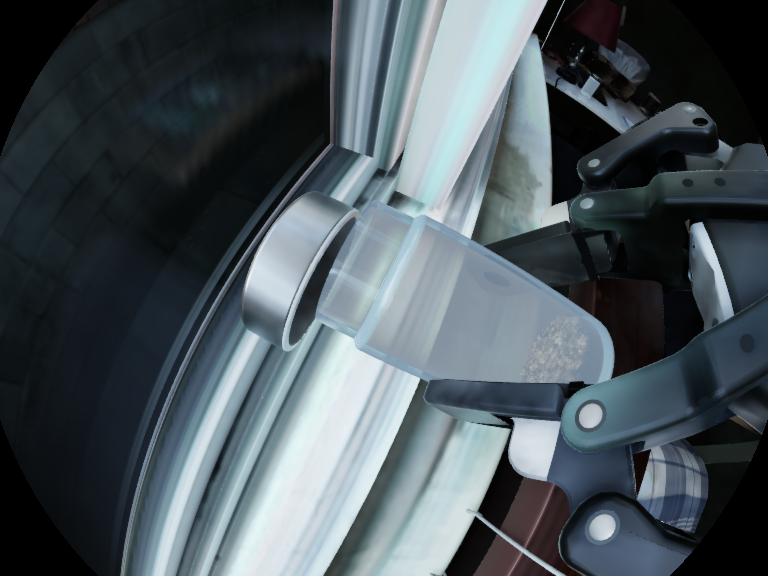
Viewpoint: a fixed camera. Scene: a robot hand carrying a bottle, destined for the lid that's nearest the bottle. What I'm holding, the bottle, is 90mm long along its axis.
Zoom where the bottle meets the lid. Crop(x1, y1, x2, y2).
crop(210, 110, 610, 510)
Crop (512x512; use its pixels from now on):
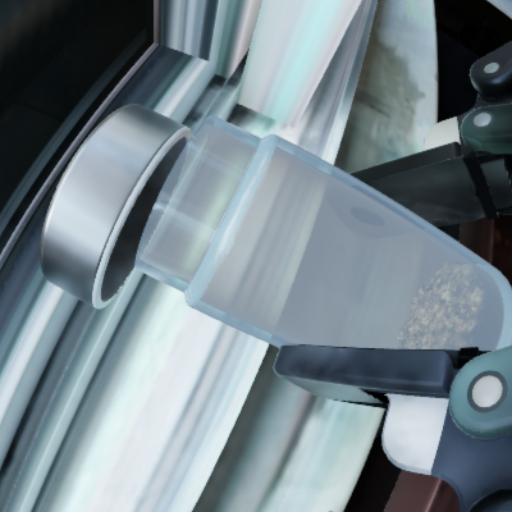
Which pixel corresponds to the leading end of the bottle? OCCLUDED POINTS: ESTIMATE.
(175, 192)
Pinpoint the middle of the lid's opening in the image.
(146, 220)
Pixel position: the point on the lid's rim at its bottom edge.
(108, 300)
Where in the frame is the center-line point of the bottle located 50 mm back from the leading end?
(364, 285)
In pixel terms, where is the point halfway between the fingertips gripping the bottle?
(322, 282)
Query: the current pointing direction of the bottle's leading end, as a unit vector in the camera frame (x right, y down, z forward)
[-0.90, -0.44, -0.03]
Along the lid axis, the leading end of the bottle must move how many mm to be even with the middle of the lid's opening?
3 mm
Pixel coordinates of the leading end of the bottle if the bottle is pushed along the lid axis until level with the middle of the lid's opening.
(164, 186)
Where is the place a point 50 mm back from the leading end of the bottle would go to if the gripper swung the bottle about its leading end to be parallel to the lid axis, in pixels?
(362, 286)
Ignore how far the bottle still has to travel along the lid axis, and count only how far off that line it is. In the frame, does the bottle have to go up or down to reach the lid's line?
It has to go down in the frame.
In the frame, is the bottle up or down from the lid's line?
It's up from the line in the frame.
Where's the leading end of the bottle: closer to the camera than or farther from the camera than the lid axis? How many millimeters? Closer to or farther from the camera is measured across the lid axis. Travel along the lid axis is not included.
farther, 2 mm
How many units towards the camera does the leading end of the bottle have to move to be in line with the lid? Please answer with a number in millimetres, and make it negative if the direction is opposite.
2
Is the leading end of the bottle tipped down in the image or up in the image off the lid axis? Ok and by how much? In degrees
down, 0.5°
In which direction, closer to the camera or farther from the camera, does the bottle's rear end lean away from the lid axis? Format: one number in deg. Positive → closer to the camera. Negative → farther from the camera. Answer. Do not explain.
0.8
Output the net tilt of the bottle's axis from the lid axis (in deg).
0.9°
